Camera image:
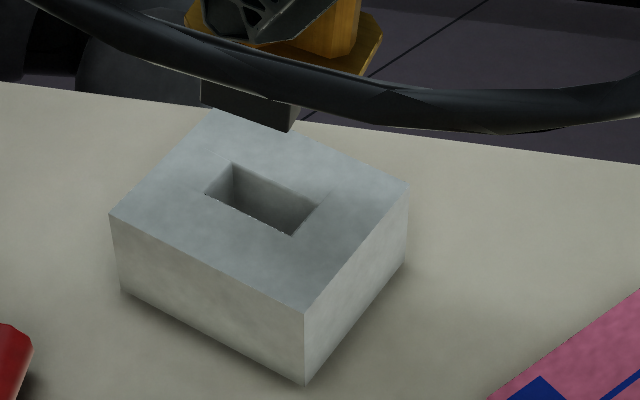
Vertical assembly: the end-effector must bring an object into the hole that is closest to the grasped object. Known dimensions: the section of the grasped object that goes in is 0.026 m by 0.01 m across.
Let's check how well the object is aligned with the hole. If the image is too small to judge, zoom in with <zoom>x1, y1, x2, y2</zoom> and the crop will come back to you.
<zoom>120, 20, 390, 290</zoom>
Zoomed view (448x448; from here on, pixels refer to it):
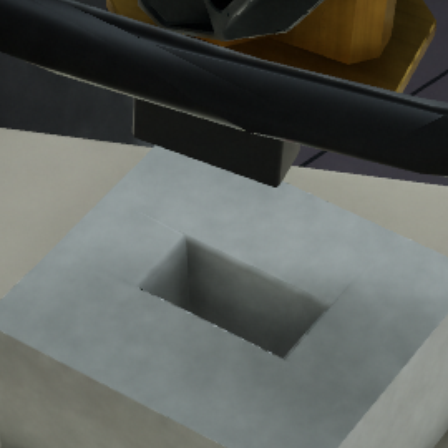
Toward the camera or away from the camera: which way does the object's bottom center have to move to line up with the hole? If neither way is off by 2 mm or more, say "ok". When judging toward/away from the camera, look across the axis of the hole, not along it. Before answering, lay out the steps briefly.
Bottom at (215, 146), hole at (233, 295)
Gap along the axis ≈ 31.1 mm
Pushed straight in, it lands at (222, 276)
Its miss has a component of 19.1 px away from the camera
Scale that way ≈ 4.28 px/mm
Offset = 19.1 / 4.28 = 4.5 mm
Answer: Toward
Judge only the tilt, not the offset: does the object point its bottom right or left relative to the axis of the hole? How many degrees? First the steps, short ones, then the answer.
Bottom at (215, 146)
10 mm back along its center line: (218, 102)
If it were straight, that would be at (213, 100)
The difference has a component of 4.8 px right
At about 6.3 px/mm, that's 4.8 / 6.3 = 0.8 mm
Its rear end leans asin(0.8 / 10) = 5° that way, so its bottom points left
Answer: Left, 5°
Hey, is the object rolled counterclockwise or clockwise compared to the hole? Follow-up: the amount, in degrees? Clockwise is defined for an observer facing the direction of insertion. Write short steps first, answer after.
Across its bottom, its midline runs from (142, 120) to (289, 172)
Matched to the hole, that would run from (150, 111) to (282, 181)
So it's rolled about 11° counterclockwise
Answer: Counterclockwise, 11°
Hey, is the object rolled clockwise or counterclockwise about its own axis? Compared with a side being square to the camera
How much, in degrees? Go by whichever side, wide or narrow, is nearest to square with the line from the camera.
Clockwise, 21°
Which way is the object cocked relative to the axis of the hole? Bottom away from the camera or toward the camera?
Away
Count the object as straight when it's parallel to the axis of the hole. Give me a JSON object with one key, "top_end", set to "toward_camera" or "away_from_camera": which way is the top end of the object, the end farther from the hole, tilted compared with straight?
{"top_end": "toward_camera"}
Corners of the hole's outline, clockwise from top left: (184, 236), (329, 305), (283, 357), (137, 286)
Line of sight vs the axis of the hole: 42°
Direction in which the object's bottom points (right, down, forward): [-0.08, 0.64, 0.77]
